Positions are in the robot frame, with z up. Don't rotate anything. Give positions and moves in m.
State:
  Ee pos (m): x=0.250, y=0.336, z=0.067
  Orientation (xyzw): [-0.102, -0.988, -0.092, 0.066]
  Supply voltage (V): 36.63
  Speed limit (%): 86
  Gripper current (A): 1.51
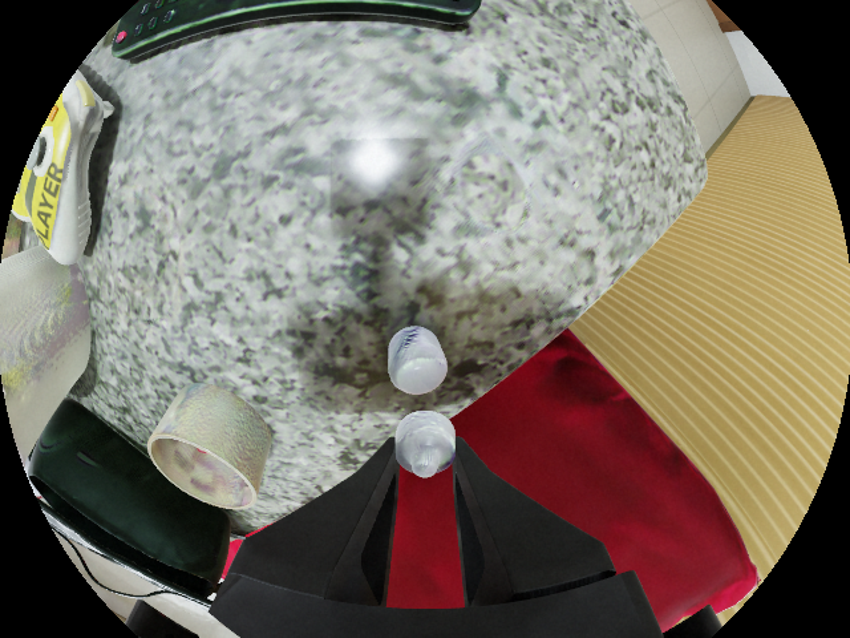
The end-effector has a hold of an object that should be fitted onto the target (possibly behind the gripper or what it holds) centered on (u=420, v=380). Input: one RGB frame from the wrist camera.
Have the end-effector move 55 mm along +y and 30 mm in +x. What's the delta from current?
x=0.030, y=0.055, z=0.000
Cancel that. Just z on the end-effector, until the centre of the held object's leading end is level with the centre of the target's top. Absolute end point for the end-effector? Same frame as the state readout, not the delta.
x=0.250, y=0.336, z=0.035
